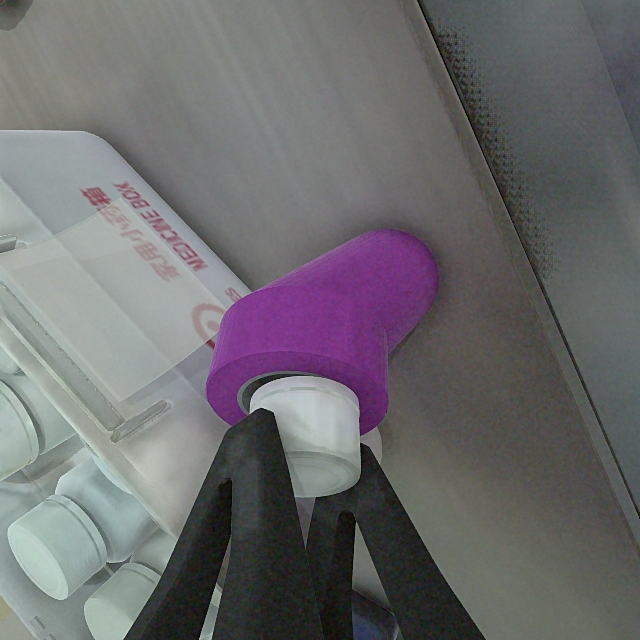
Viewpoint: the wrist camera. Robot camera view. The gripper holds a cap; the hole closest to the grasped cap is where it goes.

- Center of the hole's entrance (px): (296, 404)
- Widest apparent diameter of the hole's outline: 110 px
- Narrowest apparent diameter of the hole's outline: 56 px
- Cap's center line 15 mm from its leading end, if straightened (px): (299, 464)
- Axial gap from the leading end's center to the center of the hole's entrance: 1 mm
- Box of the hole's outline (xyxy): [241, 373, 351, 430]
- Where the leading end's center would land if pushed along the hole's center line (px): (305, 401)

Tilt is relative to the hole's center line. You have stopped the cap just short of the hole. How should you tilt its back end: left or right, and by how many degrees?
Left, 3°

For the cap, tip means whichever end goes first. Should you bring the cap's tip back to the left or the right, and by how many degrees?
The right, 3°

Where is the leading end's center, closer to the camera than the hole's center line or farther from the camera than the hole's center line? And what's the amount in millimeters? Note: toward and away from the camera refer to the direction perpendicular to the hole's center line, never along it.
Closer, 2 mm

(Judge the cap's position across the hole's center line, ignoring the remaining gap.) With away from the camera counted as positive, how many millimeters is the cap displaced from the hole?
-2 mm
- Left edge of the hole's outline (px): (241, 399)

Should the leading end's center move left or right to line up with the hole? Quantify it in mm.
Left, 2 mm

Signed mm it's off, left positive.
-2 mm
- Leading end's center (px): (304, 405)
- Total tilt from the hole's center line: 3°
